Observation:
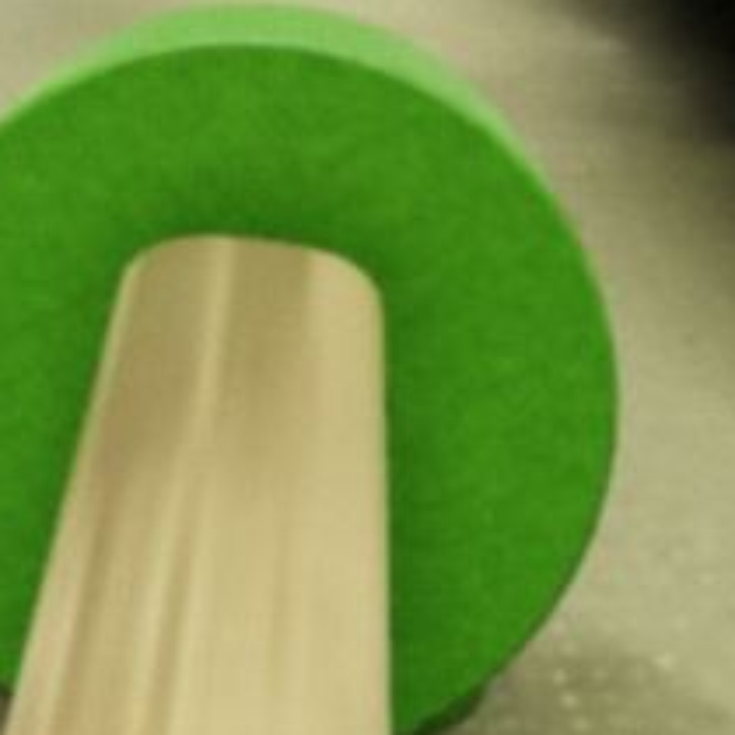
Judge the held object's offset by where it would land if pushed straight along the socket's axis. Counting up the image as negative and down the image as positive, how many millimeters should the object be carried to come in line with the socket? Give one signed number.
+10 mm
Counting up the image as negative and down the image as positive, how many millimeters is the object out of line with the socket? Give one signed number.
-10 mm
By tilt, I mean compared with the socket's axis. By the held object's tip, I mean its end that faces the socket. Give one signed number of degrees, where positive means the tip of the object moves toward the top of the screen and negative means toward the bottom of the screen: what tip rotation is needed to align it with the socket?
-9
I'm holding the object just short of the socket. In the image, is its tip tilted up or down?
Up
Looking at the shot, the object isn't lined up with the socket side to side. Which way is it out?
Right
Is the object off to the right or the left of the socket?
It's off to the right.
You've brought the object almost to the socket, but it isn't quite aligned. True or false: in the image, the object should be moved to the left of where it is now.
True
